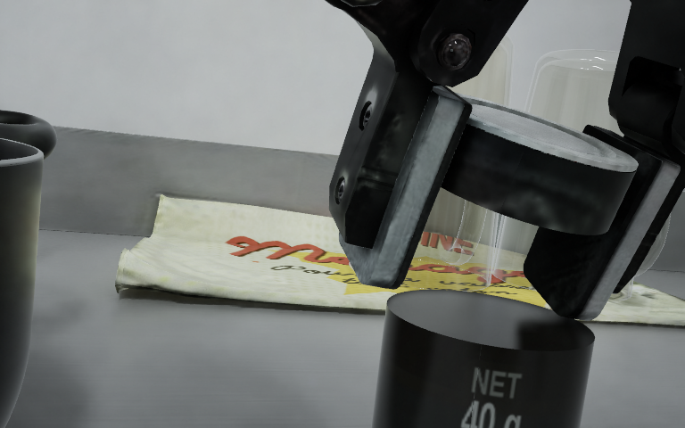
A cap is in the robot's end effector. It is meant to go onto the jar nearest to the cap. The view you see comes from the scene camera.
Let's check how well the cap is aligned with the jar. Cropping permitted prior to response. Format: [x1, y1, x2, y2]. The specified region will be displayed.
[300, 60, 640, 400]
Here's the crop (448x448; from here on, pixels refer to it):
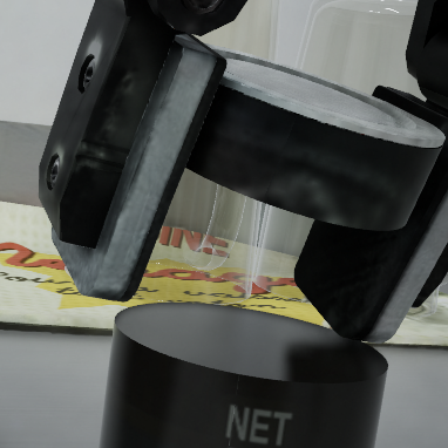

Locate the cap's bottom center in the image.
(270, 168)

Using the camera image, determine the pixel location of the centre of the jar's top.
(246, 336)

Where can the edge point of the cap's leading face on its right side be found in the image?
(405, 216)

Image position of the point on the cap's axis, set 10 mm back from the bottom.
(295, 104)

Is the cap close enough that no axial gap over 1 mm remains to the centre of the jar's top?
no

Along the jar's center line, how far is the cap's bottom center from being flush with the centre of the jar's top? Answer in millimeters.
25.7 mm

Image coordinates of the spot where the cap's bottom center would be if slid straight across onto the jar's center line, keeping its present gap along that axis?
(271, 168)

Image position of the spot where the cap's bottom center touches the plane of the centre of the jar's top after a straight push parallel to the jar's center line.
(245, 336)

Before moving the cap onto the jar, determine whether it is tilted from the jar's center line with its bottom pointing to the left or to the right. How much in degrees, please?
13 degrees left

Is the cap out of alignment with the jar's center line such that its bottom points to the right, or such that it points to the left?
left

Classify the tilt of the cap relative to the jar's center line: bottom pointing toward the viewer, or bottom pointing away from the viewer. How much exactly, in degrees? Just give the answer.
10 degrees away
